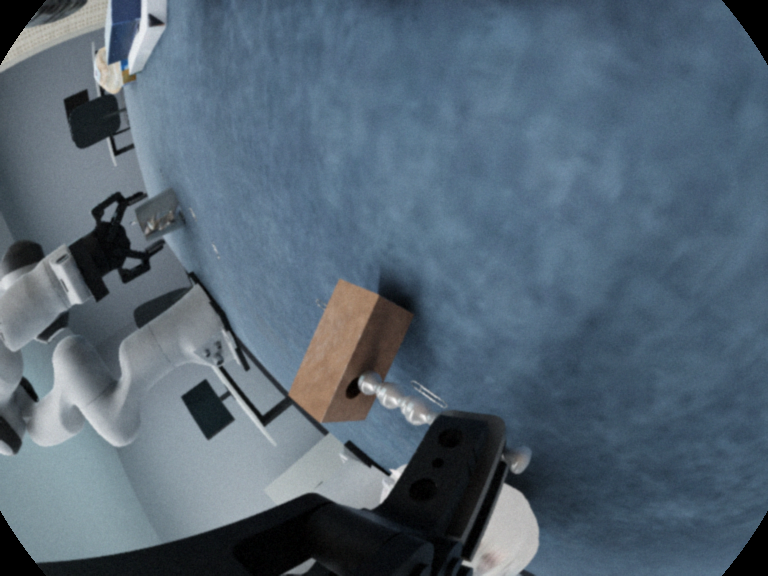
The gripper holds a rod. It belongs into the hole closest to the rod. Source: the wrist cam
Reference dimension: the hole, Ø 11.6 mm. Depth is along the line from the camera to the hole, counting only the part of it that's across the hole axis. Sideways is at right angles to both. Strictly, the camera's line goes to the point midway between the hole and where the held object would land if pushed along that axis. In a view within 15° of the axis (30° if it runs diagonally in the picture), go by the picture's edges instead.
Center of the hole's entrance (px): [355, 388]
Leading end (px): [367, 381]
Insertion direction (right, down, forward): [-0.75, -0.29, 0.59]
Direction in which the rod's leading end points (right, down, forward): [-0.60, -0.09, 0.79]
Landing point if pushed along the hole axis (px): [363, 378]
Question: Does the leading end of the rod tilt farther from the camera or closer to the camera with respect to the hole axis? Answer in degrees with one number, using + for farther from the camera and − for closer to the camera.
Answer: 18.5
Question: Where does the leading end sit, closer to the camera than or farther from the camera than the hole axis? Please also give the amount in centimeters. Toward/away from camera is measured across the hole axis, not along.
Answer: Farther, 0.2 cm
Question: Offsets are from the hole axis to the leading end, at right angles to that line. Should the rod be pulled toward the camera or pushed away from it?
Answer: pulled
